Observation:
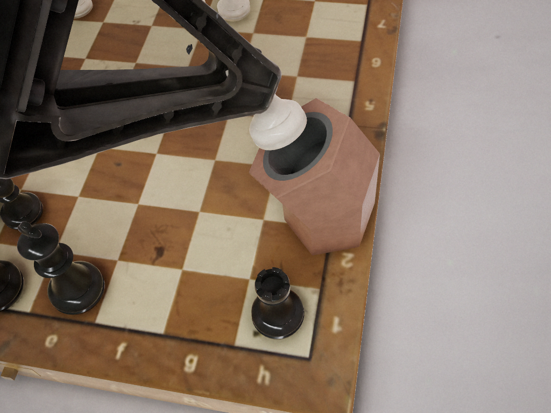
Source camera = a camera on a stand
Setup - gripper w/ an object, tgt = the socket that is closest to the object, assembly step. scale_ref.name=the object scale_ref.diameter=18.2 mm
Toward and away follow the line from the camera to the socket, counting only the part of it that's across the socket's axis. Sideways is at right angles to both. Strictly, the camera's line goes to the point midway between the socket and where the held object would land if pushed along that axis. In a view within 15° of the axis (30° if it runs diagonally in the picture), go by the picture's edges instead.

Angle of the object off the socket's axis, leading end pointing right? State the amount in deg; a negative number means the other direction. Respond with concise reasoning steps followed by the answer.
Leading end at (280, 129)
10 mm back along its center line: (267, 106)
If it were straight, that would be at (262, 110)
The difference has a component of 6.1 px right
At about 3.32 px/mm, that's 6.1 / 3.32 = 1.8 mm
Its back end leans asin(1.8 / 10) = 10° that way, so its leading end points left
=> -10

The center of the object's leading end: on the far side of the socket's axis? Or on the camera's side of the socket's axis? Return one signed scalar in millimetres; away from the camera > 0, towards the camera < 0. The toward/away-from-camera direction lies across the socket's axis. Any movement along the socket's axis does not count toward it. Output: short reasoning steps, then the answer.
Leading end at (280, 129), socket at (296, 145)
Gap along the axis ≈ 11.7 mm
Pushed straight in, it lands at (301, 150)
Its miss has a component of 6.9 px towards the camera
Scale that way ≈ 1.89 px/mm
Offset = 6.9 / 1.89 = 3.7 mm
=> -3.7
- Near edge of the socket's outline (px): (312, 161)
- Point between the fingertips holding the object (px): (264, 81)
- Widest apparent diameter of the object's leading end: 58 px
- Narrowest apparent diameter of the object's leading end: 34 px
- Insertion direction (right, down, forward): [0.57, 0.51, 0.65]
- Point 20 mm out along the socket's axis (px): (261, 108)
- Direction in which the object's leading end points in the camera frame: [0.42, 0.62, 0.66]
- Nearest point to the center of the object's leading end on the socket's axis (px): (276, 124)
